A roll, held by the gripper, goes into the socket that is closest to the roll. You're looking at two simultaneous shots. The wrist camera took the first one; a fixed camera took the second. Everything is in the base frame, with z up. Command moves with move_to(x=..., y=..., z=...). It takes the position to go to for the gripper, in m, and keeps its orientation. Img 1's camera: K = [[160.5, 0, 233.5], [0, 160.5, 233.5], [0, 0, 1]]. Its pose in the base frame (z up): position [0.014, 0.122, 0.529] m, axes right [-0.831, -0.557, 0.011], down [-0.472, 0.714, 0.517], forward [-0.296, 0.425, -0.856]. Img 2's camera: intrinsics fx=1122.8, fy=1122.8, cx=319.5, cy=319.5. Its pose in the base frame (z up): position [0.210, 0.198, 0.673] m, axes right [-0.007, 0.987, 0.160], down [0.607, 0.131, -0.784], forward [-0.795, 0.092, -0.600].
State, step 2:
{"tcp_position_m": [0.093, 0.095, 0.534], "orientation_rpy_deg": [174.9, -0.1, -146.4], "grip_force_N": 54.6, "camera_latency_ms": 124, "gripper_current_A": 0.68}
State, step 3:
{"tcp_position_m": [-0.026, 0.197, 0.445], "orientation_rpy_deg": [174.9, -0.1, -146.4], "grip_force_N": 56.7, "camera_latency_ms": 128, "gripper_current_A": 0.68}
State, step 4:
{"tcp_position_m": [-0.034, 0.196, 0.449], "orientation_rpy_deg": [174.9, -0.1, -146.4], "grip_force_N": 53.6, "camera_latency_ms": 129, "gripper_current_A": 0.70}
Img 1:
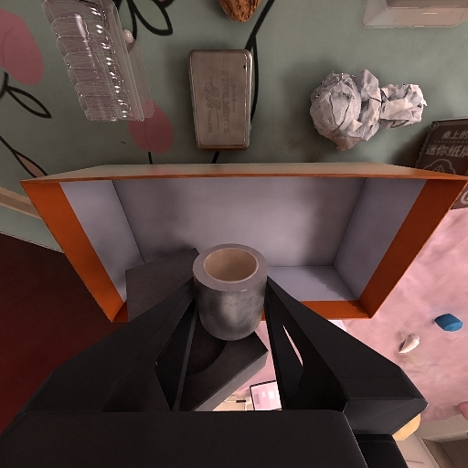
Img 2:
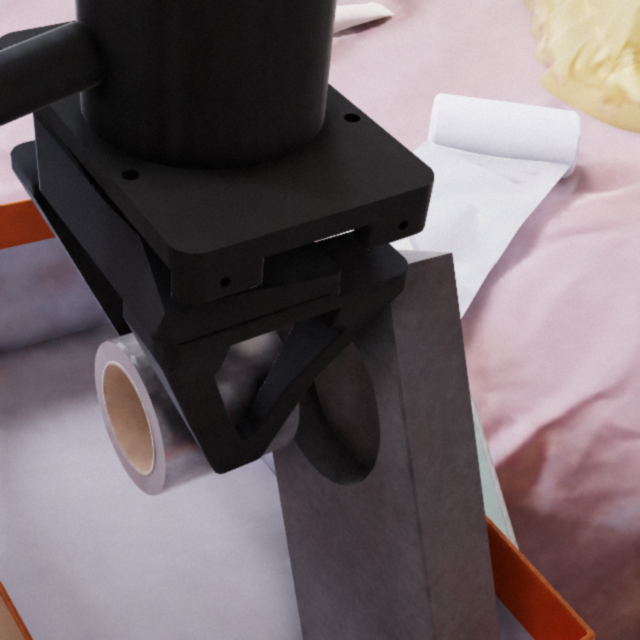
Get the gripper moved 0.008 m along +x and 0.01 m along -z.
move_to(x=-0.026, y=0.196, z=0.439)

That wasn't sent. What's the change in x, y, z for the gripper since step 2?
[-0.127, 0.101, -0.085]

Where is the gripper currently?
[-0.034, 0.196, 0.449]
